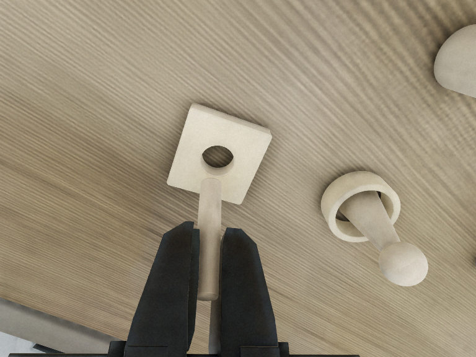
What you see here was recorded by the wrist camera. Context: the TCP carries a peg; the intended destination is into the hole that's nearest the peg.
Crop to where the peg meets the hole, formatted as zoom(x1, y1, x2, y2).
zoom(110, 70, 300, 260)
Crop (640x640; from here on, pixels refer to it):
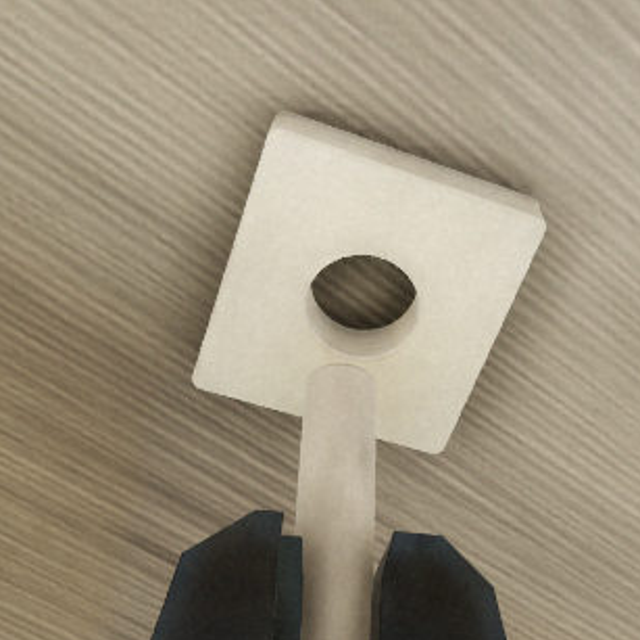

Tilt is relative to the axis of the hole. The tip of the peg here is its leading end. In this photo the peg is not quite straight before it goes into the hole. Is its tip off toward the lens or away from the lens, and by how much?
Toward the lens, 23.7°

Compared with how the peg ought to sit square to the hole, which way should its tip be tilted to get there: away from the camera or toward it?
Away from the camera

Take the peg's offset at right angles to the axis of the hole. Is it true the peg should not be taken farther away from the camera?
No

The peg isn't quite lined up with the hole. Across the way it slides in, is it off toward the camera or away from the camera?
toward

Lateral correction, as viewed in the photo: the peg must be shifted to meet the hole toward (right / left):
Right

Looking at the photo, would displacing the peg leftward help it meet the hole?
No

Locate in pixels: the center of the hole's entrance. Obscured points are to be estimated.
(362, 308)

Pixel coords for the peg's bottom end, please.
(341, 381)

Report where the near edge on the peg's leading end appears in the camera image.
(343, 360)

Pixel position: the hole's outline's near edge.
(366, 256)

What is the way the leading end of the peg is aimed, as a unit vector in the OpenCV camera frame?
[-0.02, -0.80, 0.60]

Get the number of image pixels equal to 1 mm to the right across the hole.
6.5

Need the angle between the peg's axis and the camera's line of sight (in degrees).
53.9°

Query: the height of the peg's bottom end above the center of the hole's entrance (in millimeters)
29.8 mm

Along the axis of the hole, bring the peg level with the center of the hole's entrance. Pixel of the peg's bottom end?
(350, 283)
